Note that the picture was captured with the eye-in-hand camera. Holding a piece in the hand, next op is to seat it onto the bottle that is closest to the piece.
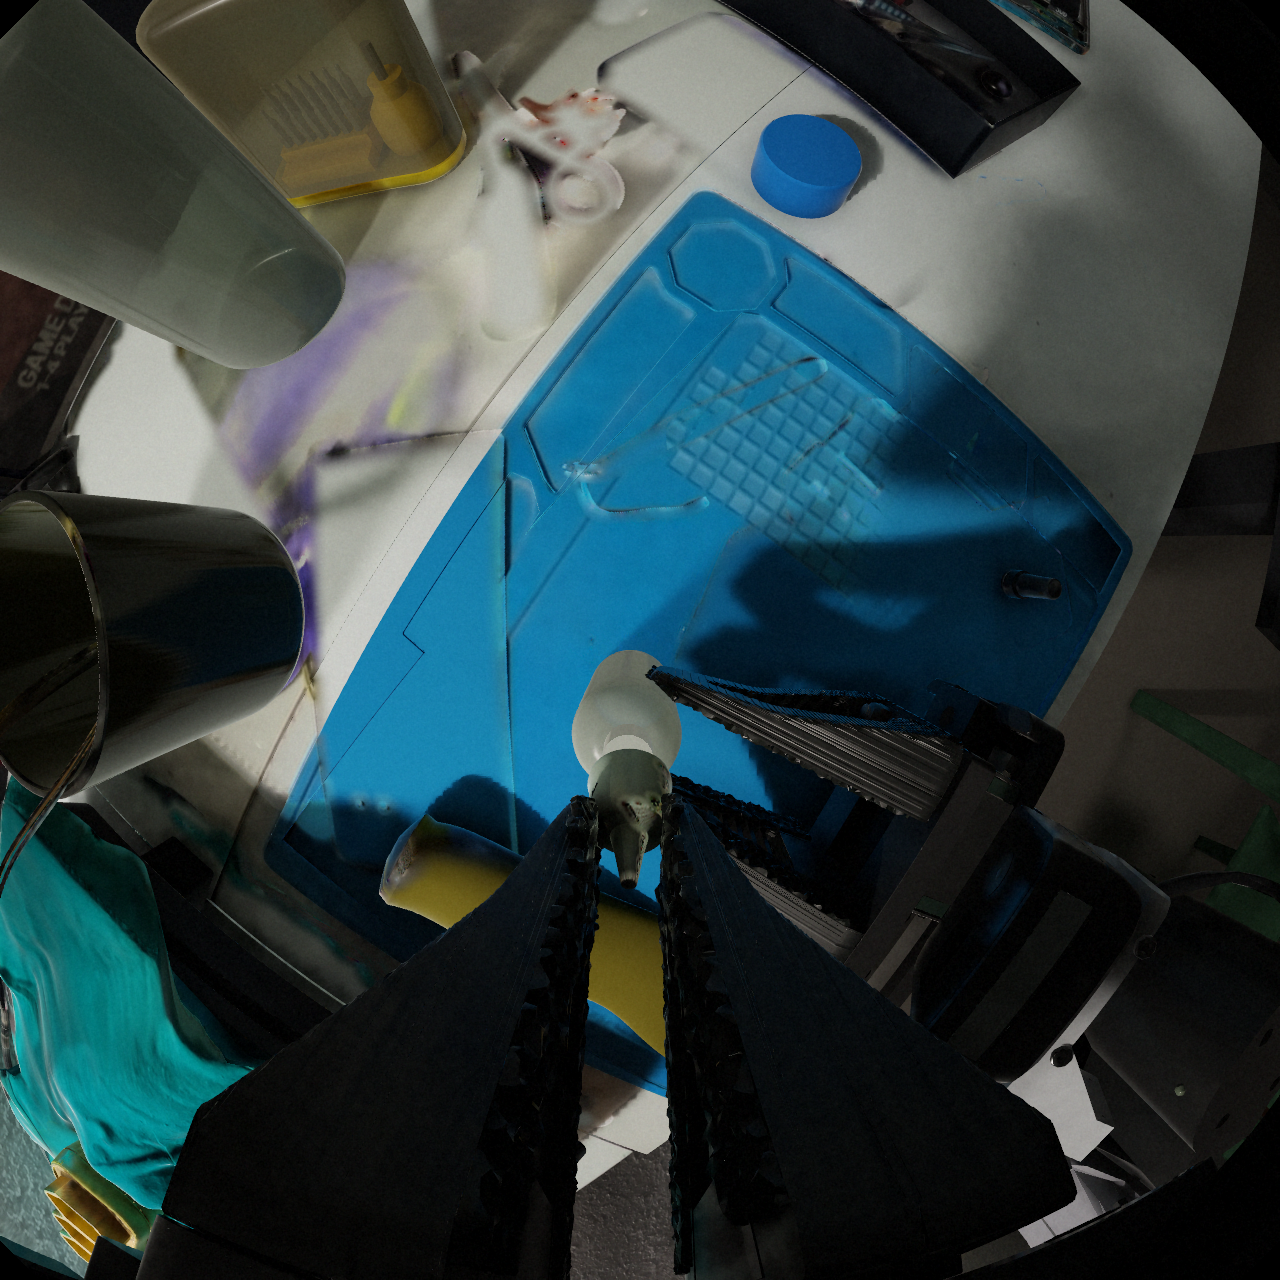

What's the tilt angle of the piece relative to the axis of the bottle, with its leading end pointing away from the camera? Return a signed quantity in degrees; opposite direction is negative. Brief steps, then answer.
If it were straight, the piece would be seen about 20° from end-on
It's seen about 40° from end-on
Its back end leans 40 - 20 = 20° further from the camera, so its leading end points nearer to the camera
Answer: -20
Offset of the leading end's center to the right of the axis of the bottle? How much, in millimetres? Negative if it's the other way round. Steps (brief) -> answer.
Leading end at (630, 781), bottle at (627, 759)
Gap along the axis ≈ 20.1 mm
Pushed straight on, it lands at (631, 748)
Its miss has a component of 3.1 px to the right
Scale that way ≈ 4.79 px/mm
Offset = 3.1 / 4.79 = 0.6 mm
Answer: 0.6
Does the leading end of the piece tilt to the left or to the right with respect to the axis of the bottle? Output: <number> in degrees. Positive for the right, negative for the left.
-1
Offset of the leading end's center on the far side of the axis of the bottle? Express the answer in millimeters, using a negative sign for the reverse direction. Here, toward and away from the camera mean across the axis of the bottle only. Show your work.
Leading end at (630, 781), bottle at (627, 759)
Gap along the axis ≈ 20.1 mm
Pushed straight on, it lands at (631, 748)
Its miss has a component of 11.5 px nearer to the camera
Scale that way ≈ 4.53 px/mm
Offset = 11.5 / 4.53 = 2.5 mm
Answer: -2.5
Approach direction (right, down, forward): [0.00, -0.12, 0.99]
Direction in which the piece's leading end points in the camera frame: [0.00, -0.45, 0.89]
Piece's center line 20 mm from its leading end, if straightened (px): (628, 828)
